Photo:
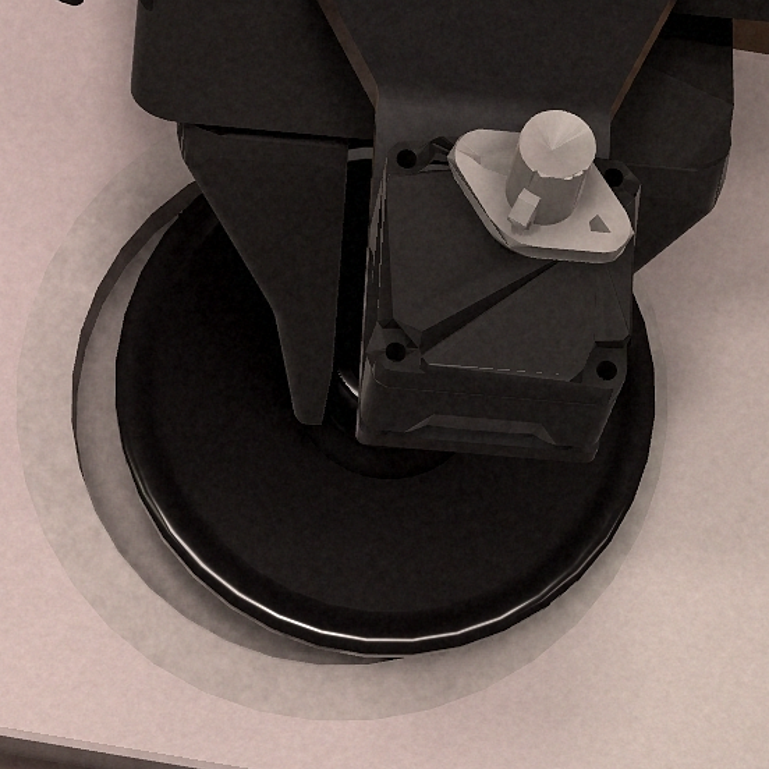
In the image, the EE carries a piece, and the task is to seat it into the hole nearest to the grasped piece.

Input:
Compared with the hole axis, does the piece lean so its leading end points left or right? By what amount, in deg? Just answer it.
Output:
left, 5°

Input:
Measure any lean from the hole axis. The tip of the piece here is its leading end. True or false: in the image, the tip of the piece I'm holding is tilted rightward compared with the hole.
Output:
False

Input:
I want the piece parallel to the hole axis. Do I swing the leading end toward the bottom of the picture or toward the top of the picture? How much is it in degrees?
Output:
0°

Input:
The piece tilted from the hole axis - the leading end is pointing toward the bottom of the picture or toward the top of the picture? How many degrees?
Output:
0°

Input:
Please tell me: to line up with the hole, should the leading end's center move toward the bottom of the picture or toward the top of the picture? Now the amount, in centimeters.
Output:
down, 0.01 cm

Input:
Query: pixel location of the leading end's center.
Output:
[385, 391]

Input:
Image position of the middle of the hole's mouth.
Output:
[342, 397]

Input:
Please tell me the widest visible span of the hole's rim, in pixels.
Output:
542 px

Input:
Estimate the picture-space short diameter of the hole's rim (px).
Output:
524 px

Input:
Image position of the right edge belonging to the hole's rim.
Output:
[613, 398]

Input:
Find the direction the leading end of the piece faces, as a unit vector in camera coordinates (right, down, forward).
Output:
[-0.10, 0.23, 0.97]

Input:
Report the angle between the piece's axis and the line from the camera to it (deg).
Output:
14°

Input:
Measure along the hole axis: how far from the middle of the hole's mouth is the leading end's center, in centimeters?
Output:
Unclear when looking along the axis: about 0.00 to 3.10 cm. A side view would settle it.

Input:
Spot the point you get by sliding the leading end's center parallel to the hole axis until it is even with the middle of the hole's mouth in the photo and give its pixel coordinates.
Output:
[384, 396]

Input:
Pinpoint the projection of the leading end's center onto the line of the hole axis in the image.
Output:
[342, 391]

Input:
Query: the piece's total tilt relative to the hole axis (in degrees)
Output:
5°
